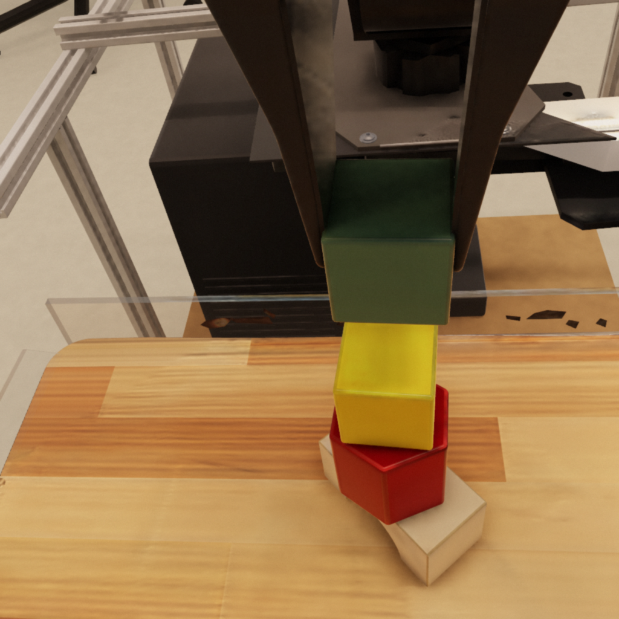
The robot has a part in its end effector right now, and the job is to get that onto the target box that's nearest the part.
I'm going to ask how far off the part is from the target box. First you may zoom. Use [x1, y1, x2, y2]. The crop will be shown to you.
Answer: [259, 130, 619, 490]
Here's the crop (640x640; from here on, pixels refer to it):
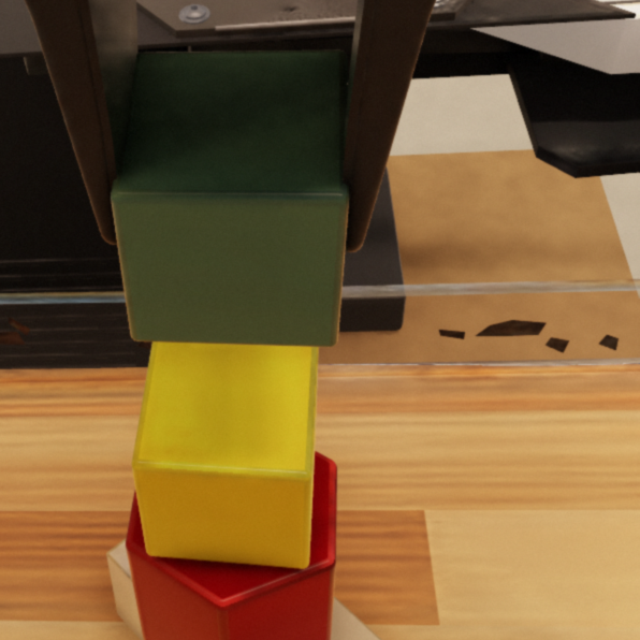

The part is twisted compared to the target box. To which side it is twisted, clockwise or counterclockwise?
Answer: Counterclockwise

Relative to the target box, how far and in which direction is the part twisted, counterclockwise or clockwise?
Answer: It's twisted 2.3° counterclockwise.

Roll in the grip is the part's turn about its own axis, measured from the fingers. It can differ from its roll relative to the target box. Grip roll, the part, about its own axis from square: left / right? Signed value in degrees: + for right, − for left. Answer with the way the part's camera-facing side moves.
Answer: 1.5

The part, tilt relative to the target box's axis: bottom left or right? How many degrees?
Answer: Left, 0.4 deg

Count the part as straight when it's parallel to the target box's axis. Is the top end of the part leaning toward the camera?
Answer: Yes

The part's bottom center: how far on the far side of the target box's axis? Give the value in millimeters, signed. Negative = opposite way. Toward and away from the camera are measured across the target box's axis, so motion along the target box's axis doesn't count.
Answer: 1.9

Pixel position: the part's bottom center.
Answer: [237, 271]

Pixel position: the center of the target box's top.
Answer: [226, 397]

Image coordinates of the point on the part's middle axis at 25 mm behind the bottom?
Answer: [234, 146]

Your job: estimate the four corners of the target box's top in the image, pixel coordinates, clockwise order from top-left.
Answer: [153, 326], [318, 334], [310, 477], [128, 463]

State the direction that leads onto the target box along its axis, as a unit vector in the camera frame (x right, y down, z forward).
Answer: [0.12, 0.67, 0.74]

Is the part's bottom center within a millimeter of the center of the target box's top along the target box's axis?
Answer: No

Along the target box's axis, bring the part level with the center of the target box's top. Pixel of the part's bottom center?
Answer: [242, 387]

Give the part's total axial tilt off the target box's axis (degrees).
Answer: 2.9 deg
